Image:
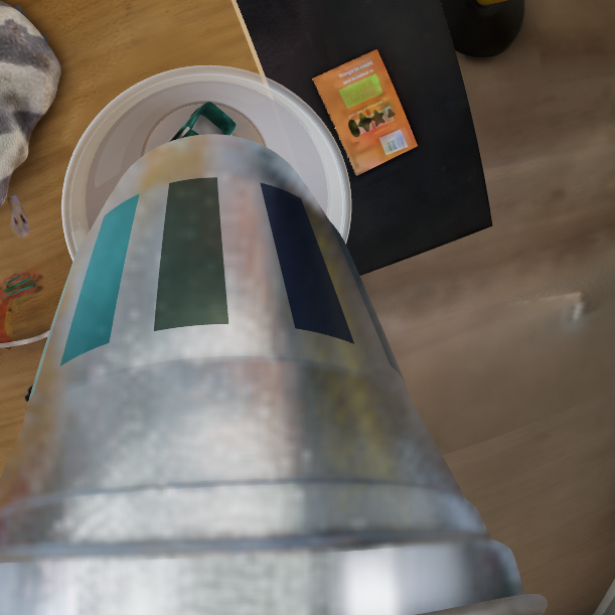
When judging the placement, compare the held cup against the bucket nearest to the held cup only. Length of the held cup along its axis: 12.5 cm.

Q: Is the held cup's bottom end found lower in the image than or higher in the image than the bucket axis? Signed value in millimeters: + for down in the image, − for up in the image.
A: -6.2
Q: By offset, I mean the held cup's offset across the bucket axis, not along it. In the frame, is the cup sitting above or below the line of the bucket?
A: Above
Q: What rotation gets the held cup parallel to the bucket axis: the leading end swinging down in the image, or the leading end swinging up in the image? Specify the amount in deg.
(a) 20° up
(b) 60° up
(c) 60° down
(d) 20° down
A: d
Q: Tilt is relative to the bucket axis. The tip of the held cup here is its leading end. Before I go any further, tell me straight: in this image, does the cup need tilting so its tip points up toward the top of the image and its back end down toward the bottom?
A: No
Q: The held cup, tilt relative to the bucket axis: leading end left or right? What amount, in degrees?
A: left, 1°
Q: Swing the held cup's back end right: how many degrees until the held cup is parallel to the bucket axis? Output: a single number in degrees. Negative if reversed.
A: -1
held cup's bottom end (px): [208, 225]
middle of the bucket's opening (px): [206, 216]
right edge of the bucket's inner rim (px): [345, 215]
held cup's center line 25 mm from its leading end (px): [212, 278]
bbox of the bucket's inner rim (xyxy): [69, 75, 344, 341]
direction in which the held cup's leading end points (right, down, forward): [-0.06, -0.60, 0.80]
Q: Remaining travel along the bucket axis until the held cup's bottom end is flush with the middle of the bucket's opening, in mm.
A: Hard to tell when looking along the axis: about 34 to 54 mm. A side view would settle it.
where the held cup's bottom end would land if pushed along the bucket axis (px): [208, 200]
